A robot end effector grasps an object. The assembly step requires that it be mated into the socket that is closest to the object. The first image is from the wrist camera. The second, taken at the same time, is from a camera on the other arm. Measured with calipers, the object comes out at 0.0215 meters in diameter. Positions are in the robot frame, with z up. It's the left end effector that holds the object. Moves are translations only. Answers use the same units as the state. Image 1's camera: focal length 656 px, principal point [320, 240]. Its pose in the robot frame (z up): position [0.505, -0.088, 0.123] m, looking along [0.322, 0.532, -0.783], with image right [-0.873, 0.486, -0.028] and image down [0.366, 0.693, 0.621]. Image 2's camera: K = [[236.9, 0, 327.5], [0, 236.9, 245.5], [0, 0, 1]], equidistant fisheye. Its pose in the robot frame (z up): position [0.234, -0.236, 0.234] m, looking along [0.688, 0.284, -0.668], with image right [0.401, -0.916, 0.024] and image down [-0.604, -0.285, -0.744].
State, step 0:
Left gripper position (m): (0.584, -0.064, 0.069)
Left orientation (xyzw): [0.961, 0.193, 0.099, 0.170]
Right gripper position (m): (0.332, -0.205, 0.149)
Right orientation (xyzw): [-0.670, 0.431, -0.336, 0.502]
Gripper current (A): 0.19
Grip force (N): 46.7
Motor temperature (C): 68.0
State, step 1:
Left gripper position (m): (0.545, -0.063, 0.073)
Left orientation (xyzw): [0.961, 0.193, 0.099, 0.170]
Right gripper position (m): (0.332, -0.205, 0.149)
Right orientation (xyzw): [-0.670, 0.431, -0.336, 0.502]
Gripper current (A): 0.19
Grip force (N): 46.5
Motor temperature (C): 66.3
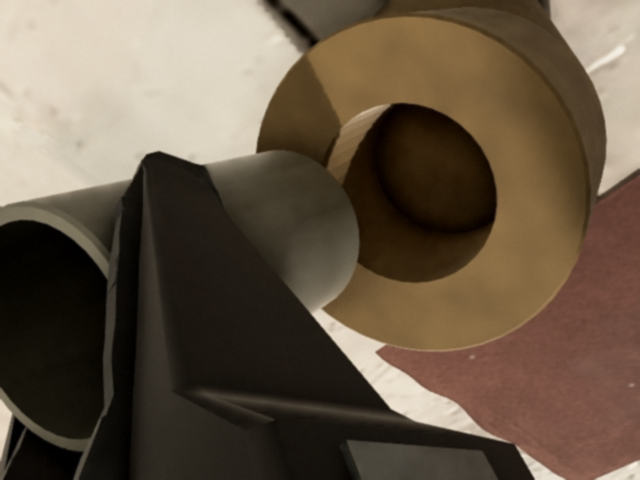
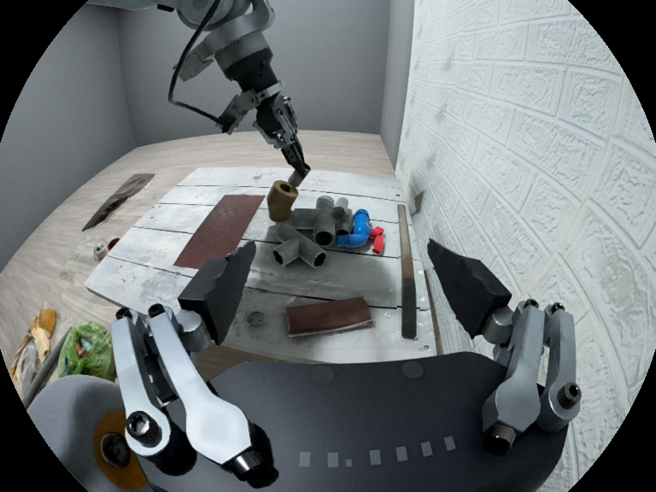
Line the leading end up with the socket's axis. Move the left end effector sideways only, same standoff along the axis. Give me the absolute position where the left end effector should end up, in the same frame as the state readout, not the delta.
(0.531, -0.062, 0.077)

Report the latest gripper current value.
0.19 A

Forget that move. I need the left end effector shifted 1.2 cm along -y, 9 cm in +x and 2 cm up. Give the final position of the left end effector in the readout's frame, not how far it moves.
(0.635, -0.075, 0.093)
